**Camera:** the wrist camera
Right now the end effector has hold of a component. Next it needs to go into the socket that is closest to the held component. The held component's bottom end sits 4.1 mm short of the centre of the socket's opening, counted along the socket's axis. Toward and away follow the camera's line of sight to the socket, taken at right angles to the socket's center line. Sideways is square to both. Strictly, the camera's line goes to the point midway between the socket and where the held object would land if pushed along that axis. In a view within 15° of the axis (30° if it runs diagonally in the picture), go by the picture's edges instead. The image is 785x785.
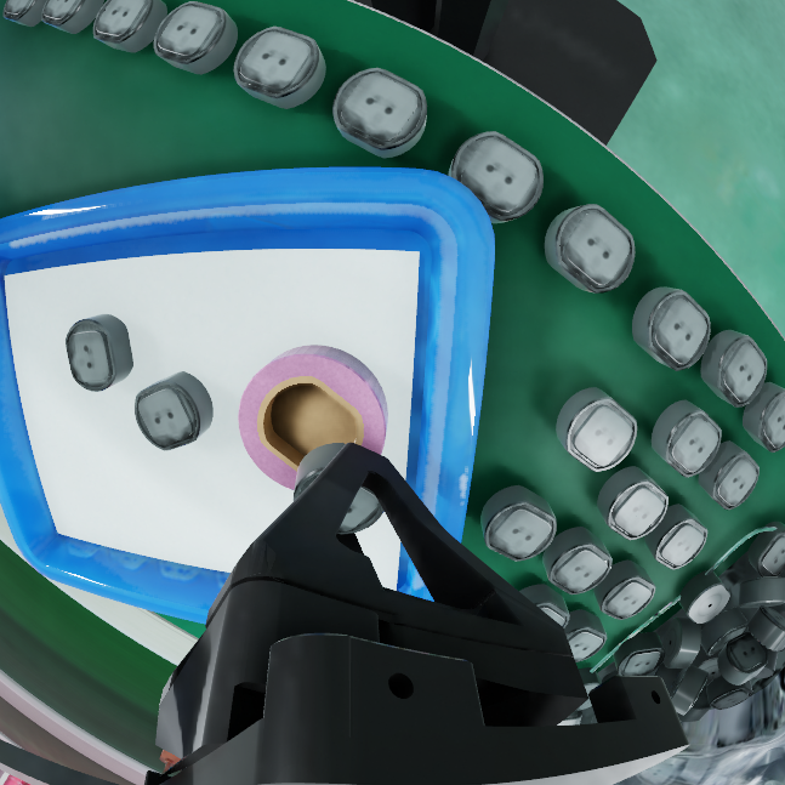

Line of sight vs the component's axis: 39°
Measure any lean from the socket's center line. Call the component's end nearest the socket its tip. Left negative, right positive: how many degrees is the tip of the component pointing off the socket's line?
-10°
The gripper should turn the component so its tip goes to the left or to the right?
So the tip goes to the right.
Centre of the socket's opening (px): x=309, y=429
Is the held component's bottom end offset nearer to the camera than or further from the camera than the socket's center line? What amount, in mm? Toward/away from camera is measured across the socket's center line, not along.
9 mm further
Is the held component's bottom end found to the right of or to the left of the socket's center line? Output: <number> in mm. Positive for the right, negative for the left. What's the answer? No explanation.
15
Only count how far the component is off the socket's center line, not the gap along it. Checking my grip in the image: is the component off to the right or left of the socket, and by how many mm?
Right, 15 mm
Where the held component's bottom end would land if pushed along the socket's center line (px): x=342, y=470
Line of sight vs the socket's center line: 26°
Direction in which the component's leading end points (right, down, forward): [-0.03, -0.50, 0.86]
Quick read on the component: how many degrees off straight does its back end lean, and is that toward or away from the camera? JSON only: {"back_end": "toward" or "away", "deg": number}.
{"back_end": "away", "deg": 7}
